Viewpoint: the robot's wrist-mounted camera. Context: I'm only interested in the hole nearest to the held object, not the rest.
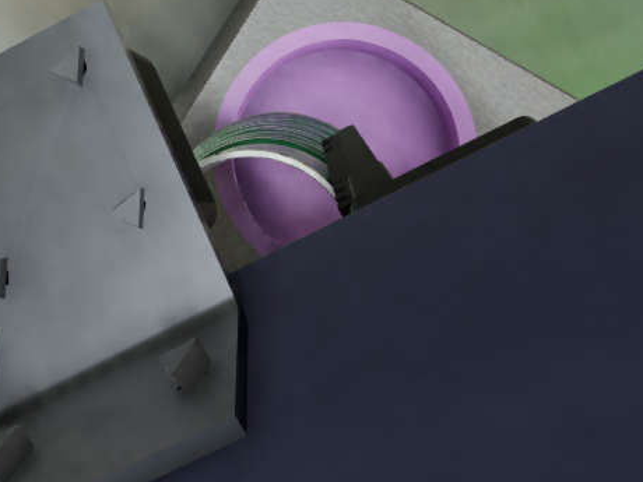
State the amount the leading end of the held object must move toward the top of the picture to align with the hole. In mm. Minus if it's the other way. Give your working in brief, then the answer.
Leading end at [280, 230], hole at [345, 150]
Gap along the axis ≈ 12.5 mm
Pushed straight in, it lands at [280, 229]
Its miss has a component of 79.1 px toward the bottom of the picture
Scale that way ≈ 3.89 px/mm
Offset = 79.1 / 3.89 = 20.3 mm
Final answer: 20.3
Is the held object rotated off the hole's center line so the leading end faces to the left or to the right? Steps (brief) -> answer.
Leading end at [280, 230]
30 mm back along its center line: [266, 248]
If it were straight, that would be at [281, 232]
The difference has a component of 15.2 px to the left
At about 4.76 px/mm, that's 15.2 / 4.76 = 3.2 mm
Its tail end leans asin(3.2 / 30) = 6° that way, so its leading end points to the right
Final answer: right
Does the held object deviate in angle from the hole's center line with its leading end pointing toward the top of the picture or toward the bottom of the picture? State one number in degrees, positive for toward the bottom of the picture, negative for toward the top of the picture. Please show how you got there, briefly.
Leading end at [280, 230]
30 mm back along its center line: [266, 248]
If it were straight, that would be at [281, 232]
The difference has a component of 15.2 px toward the bottom of the picture
At about 4.89 px/mm, that's 15.2 / 4.89 = 3.1 mm
Its tail end leans asin(3.1 / 30) = 6° that way, so its leading end points toward the top of the picture
Final answer: -6
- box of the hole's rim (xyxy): [231, 39, 459, 268]
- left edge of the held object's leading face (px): [165, 229]
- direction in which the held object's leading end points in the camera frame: [0.14, 0.10, 0.99]
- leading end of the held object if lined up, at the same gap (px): [349, 147]
